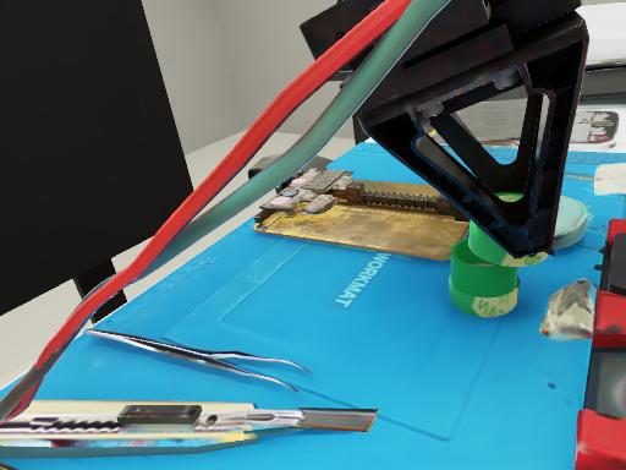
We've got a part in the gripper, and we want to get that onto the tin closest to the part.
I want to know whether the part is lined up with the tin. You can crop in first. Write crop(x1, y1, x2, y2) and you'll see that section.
crop(390, 150, 590, 350)
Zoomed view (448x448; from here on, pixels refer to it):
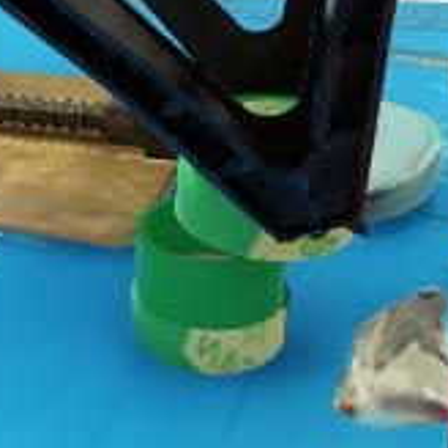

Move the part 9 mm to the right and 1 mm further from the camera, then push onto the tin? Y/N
No. That move goes the wrong way. Tilt the part's back end 4° to the left, pivoting on its bottom. Move the part 9 mm to the left and 1 mm further from the camera. Then push it straight on.
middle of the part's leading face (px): (263, 214)
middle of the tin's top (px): (210, 225)
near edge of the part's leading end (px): (263, 260)
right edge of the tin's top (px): (289, 229)
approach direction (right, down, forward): [0.14, 0.88, 0.45]
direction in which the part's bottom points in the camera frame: [0.09, 0.86, 0.50]
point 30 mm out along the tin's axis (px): (213, 72)
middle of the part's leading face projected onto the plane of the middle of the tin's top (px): (262, 229)
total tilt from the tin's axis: 4°
